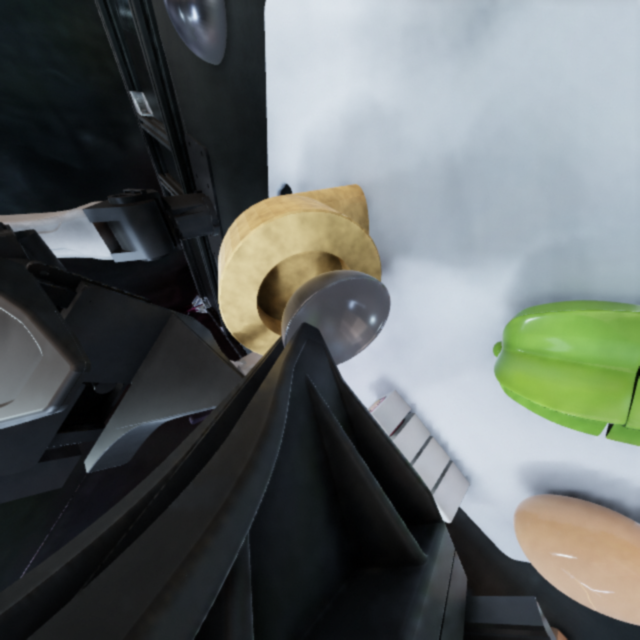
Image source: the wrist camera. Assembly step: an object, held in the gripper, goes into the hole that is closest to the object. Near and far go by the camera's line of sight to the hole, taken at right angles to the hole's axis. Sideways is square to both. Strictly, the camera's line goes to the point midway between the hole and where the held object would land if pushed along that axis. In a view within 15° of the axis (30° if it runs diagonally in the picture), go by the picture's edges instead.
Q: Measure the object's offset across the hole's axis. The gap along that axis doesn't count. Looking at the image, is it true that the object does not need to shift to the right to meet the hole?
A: Yes
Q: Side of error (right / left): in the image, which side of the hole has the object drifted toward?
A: Right
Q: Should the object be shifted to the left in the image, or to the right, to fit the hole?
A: It should be shifted to the left.
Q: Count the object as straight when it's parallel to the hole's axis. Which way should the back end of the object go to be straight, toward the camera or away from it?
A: Toward the camera, by 5°.
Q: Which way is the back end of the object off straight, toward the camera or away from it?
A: Away from the camera, by 5°.
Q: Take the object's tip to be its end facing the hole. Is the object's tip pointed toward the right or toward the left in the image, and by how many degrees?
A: Toward the left, 2°
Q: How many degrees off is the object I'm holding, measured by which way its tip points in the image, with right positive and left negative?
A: -2°
